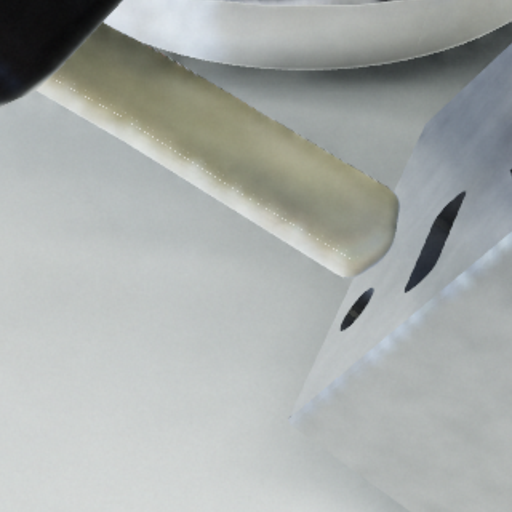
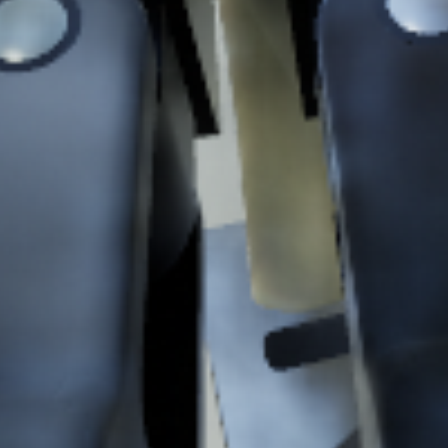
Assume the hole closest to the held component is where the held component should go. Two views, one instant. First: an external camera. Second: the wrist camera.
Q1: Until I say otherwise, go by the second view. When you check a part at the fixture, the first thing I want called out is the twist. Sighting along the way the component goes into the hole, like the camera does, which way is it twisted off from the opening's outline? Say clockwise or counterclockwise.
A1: clockwise
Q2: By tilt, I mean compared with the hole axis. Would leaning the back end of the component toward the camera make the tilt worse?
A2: No
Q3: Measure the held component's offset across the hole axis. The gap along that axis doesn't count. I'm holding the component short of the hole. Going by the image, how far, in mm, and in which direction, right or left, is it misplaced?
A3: 2.0 mm, left
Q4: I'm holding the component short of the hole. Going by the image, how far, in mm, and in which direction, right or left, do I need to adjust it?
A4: 2.0 mm, right
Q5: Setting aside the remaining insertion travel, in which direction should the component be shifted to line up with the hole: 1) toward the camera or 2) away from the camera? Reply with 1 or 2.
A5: 1
